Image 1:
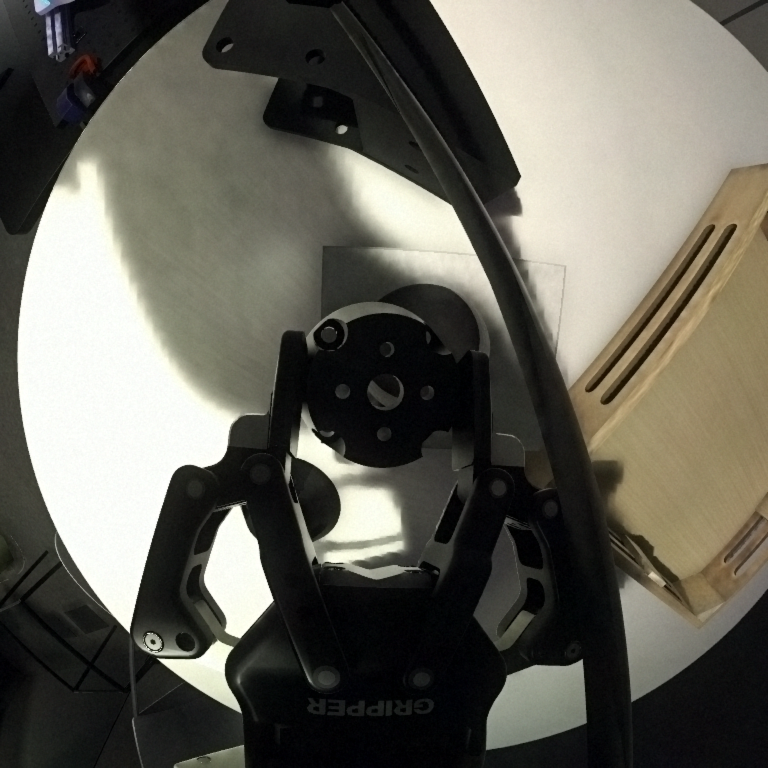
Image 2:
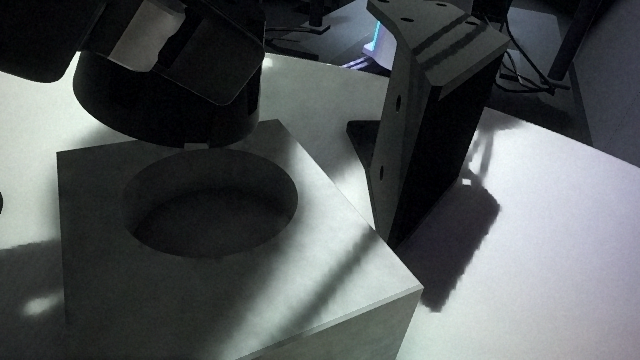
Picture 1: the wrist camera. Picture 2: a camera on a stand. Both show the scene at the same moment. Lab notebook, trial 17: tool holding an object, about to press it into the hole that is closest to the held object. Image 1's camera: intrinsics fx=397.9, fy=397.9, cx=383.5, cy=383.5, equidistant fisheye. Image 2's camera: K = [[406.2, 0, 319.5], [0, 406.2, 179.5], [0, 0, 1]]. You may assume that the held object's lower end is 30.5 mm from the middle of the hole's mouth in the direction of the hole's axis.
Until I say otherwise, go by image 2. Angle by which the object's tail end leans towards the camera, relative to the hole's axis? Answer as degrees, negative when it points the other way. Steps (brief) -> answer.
Leading end at (174, 95)
10 mm back along its center line: (178, 70)
If it were straight, that would be at (171, 68)
The difference has a component of 0.9 px closer to the camera
At about 1.12 px/mm, that's 0.9 / 1.12 = 0.8 mm
Its tail end leans asin(0.8 / 10) = 5° that way, so its leading end points farther from the camera
=> 5
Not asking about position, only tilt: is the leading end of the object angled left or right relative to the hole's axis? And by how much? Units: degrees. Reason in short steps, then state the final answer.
Leading end at (174, 95)
10 mm back along its center line: (178, 70)
If it were straight, that would be at (171, 68)
The difference has a component of 7.0 px right
At about 3.05 px/mm, that's 7.0 / 3.05 = 2.3 mm
Its tail end leans asin(2.3 / 10) = 13° that way, so its leading end points left
=> left, 13 degrees
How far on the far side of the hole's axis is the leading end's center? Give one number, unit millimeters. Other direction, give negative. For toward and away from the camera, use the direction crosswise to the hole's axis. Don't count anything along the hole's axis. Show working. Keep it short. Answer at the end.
Image 2: leading end at (174, 95), hole at (212, 194)
Image 1: leading end at (373, 381), hole at (423, 352)
Let g be the gap along the axis, d the offset away from image 2's camera, and s the offset to the right in image 2
s ≈ -10.5 mm
In image 2 it looks 36.3 mm out along the axis: 0.78 g + 0.62 d + 0.03 s = 36.3
In image 1 it looks -22.6 mm across the axis (right is positive): -0.79 d + 0.61 s = -22.6
Solving: g = 30.6 mm, d = 20.5 mm
=> 20.5
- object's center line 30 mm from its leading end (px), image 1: (382, 389)
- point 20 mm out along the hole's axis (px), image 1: (427, 362)
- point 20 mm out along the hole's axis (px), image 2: (210, 148)
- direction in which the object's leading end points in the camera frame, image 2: [-0.35, 0.75, 0.57]
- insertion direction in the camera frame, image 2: [-0.11, 0.80, 0.59]
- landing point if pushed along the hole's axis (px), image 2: (182, 165)
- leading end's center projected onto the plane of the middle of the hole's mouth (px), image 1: (375, 362)
